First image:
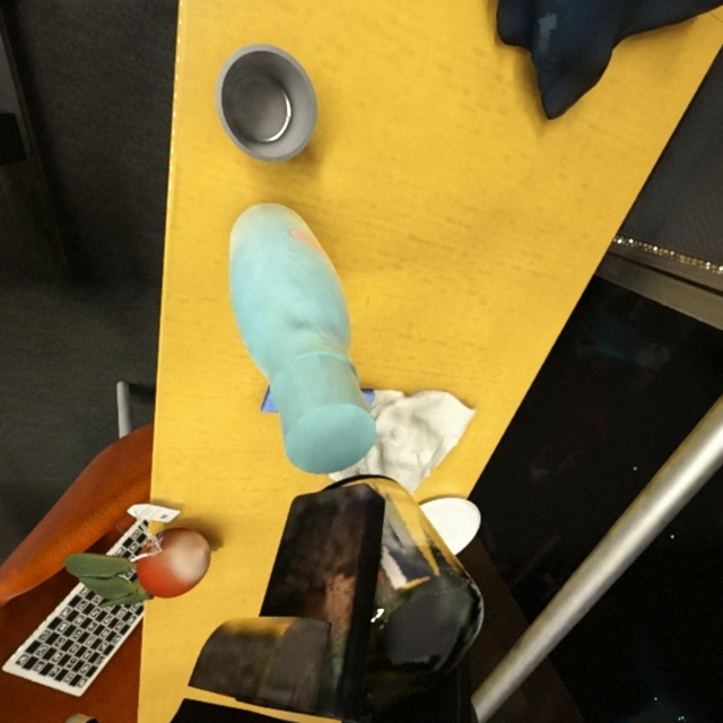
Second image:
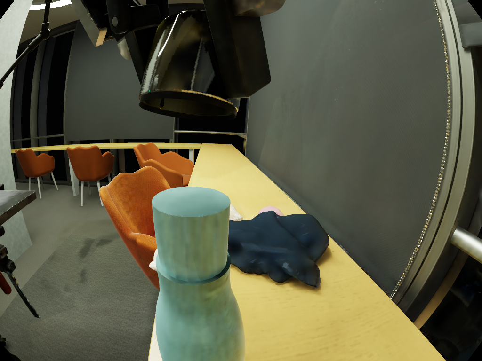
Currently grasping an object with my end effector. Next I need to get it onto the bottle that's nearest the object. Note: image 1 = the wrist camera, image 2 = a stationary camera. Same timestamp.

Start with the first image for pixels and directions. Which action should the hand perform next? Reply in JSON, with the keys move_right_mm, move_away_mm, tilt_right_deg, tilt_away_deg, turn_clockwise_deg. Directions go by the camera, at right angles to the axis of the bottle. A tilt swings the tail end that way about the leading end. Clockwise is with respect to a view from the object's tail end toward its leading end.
{"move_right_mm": 2.4, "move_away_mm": 0.2, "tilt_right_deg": -8, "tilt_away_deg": 4, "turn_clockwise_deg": 0}
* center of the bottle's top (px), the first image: [332, 441]
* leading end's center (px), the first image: [349, 528]
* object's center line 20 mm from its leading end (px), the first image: [381, 595]
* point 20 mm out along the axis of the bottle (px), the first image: [346, 486]
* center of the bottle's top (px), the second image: [191, 198]
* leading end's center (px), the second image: [187, 112]
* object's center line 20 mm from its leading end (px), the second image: [196, 63]
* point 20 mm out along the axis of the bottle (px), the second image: [191, 149]
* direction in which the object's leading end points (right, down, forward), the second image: [-0.14, 0.98, 0.13]
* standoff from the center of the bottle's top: 33.8 mm
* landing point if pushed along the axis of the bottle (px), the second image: [185, 199]
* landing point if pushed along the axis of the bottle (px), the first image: [325, 443]

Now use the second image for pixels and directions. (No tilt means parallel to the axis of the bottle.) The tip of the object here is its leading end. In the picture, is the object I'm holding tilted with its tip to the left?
Yes

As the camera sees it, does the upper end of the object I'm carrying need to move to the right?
No
